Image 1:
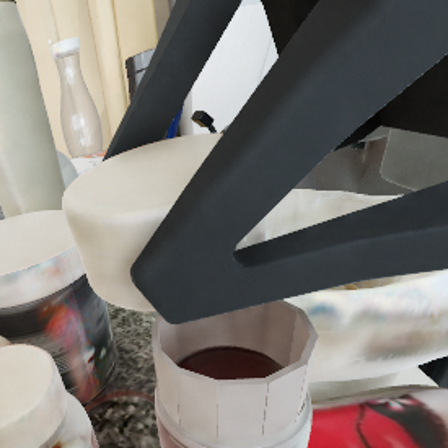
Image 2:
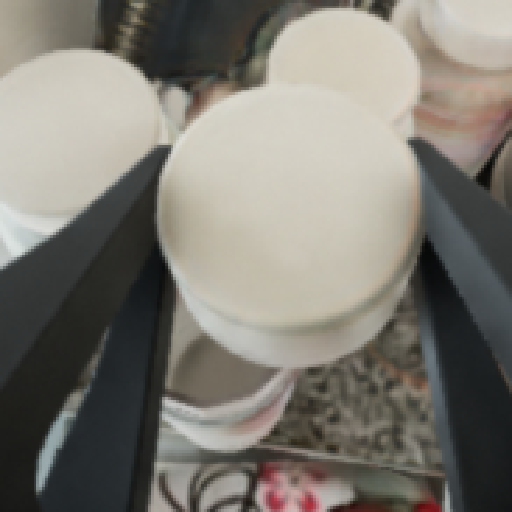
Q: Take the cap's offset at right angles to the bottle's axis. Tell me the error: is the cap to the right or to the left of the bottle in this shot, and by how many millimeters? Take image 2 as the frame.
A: To the right, 14.2 millimeters
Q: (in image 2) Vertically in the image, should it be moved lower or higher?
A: Lower
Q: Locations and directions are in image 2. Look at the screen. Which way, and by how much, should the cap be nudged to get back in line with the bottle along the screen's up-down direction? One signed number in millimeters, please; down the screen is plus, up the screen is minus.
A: +7.1 mm
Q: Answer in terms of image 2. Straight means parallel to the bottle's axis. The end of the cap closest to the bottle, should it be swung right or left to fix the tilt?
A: It should be swung left.
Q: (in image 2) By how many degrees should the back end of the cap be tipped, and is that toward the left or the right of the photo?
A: 4°, toward the right.
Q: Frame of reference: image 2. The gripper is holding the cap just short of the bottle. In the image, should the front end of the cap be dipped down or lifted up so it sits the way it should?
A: up
